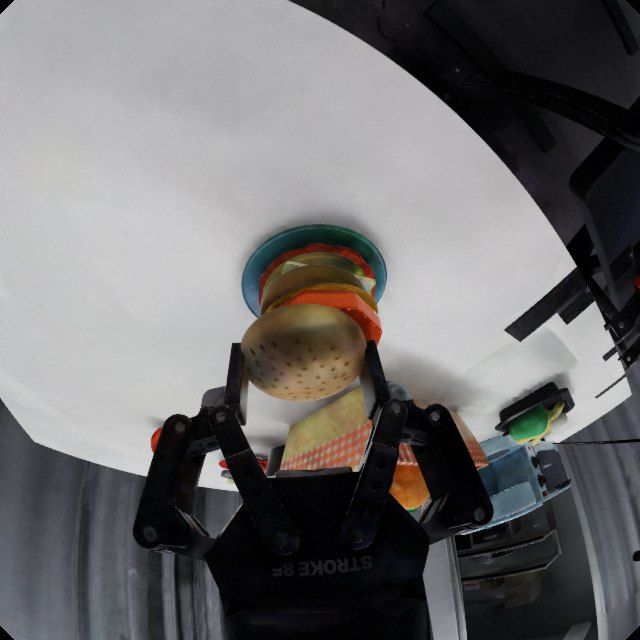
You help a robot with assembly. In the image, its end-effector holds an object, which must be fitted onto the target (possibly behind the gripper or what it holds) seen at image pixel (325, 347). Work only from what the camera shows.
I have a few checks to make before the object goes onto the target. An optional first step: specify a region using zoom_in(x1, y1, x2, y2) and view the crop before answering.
zoom_in(130, 190, 410, 470)
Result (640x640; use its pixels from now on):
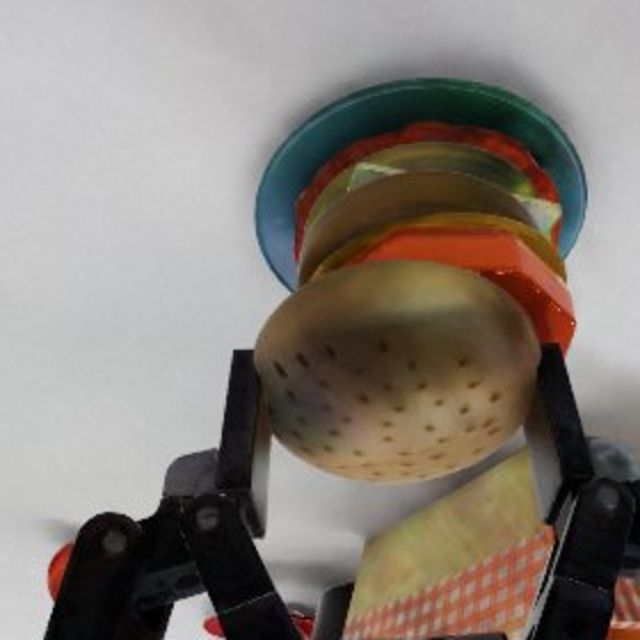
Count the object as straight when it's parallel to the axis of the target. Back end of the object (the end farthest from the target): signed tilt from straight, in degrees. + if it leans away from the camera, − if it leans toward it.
-4°
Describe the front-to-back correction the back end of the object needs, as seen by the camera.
Leaning away from the camera
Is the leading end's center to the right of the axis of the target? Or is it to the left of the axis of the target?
Left
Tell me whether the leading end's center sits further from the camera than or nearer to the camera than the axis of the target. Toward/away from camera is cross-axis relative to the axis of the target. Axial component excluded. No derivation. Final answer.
Nearer
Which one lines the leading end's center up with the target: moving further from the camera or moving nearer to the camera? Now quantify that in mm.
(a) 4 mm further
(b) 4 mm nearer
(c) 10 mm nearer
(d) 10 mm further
a
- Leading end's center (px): [394, 365]
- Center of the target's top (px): [446, 359]
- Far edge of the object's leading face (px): [406, 444]
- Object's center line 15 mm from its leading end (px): [398, 415]
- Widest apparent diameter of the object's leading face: 280 px
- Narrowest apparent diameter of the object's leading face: 188 px
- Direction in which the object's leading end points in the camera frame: [-0.09, -0.69, 0.72]
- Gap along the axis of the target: 3 mm
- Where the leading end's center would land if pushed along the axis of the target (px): [394, 355]
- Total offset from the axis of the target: 13 mm
